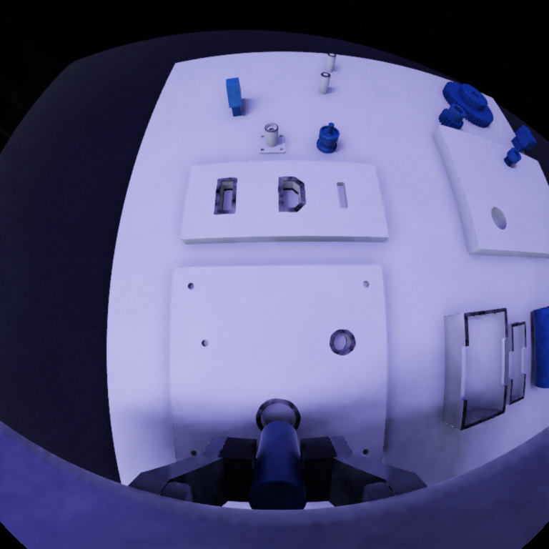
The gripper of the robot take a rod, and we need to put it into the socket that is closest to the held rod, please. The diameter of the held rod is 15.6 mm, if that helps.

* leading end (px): (278, 435)
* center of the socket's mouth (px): (278, 419)
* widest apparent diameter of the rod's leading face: 35 px
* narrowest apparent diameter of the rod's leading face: 30 px
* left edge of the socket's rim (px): (260, 419)
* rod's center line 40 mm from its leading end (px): (278, 485)
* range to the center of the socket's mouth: 13.1 cm
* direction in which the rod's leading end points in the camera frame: [0.02, 0.21, 0.98]
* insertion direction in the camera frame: [0.02, 0.22, 0.97]
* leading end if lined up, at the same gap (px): (278, 429)
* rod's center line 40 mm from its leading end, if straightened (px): (278, 484)
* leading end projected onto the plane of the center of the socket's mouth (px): (278, 425)
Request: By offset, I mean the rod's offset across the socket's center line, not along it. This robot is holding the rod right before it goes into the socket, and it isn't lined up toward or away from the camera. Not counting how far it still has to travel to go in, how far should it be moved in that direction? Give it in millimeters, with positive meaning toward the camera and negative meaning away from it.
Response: +3.5 mm
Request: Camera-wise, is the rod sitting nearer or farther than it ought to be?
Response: farther
